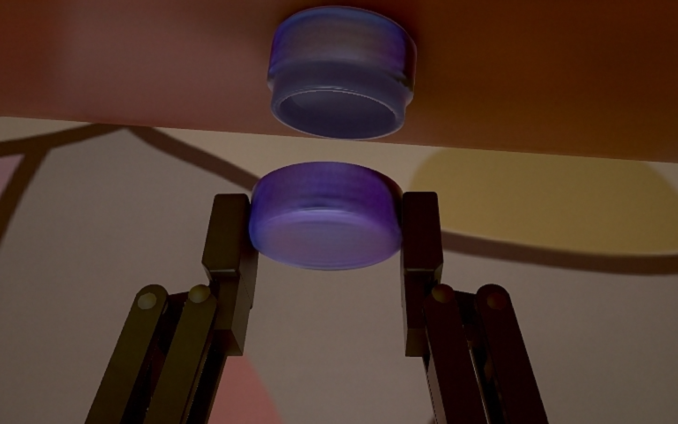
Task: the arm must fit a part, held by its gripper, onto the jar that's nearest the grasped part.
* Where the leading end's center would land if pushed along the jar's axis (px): (336, 122)
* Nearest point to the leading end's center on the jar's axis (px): (328, 197)
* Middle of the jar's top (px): (337, 116)
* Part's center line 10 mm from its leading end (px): (326, 241)

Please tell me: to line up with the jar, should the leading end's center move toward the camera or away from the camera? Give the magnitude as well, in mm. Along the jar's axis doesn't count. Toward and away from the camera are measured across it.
4 mm toward

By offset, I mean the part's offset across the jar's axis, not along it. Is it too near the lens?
No
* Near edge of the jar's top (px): (340, 88)
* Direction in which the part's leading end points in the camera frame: [0.02, -0.89, 0.46]

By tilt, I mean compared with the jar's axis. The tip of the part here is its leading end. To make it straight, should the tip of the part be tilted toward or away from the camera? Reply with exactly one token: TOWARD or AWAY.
TOWARD

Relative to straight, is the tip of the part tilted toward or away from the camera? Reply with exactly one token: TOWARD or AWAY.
AWAY
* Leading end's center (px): (327, 201)

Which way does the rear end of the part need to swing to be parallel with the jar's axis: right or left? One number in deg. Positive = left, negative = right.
+4

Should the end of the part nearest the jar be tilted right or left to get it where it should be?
right
